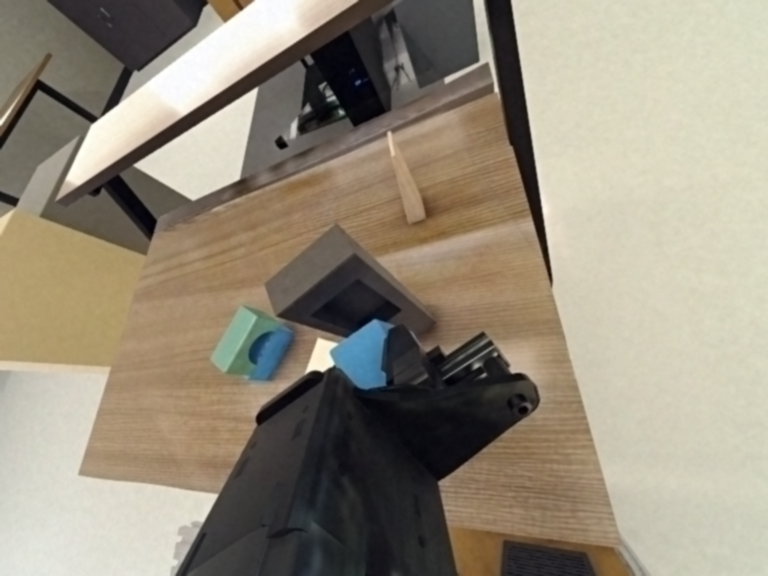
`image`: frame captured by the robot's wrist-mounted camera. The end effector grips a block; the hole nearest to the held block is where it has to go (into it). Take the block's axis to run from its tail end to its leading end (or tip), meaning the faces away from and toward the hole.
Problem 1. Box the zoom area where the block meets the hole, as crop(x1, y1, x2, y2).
crop(260, 240, 450, 430)
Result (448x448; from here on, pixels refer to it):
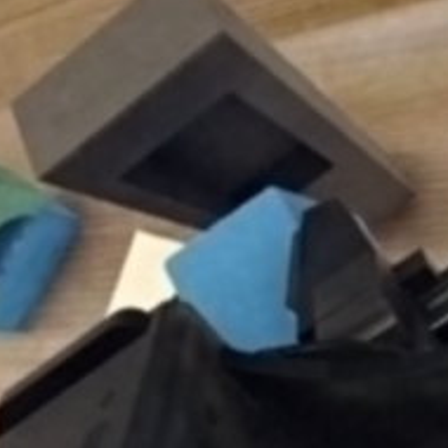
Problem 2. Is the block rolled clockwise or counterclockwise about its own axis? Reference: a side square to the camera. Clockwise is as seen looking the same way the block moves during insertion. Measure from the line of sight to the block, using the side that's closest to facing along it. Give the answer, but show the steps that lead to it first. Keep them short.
Across its leading end, its midline runs from (227, 266) to (322, 200)
Square to the camera, that would run from (221, 264) to (326, 204)
So it's rolled about 18° counterclockwise
Answer: counterclockwise
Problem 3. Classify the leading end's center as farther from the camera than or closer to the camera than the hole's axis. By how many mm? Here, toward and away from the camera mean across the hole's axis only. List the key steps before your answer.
Leading end at (274, 234), hole at (242, 171)
Gap along the axis ≈ 19.4 mm
Pushed straight in, it lands at (240, 172)
Its miss has a component of 0.2 px farther from the camera
Scale that way ≈ 1.78 px/mm
Offset = 0.2 / 1.78 = 0.1 mm
Answer: farther, 0.1 mm
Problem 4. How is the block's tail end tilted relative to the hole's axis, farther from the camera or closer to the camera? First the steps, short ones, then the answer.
Leading end at (274, 234)
10 mm back along its center line: (293, 269)
If it were straight, that would be at (293, 268)
The difference has a component of 1.4 px farther from the camera
At about 1.32 px/mm, that's 1.4 / 1.32 = 1.1 mm
Its tail end leans asin(1.1 / 10) = 6° that way, so its leading end points closer to the camera
Answer: farther
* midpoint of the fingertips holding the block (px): (279, 286)
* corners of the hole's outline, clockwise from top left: (116, 179), (229, 90), (335, 165), (251, 227)
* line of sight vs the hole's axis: 62°
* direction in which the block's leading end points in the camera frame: [-0.48, -0.78, 0.40]
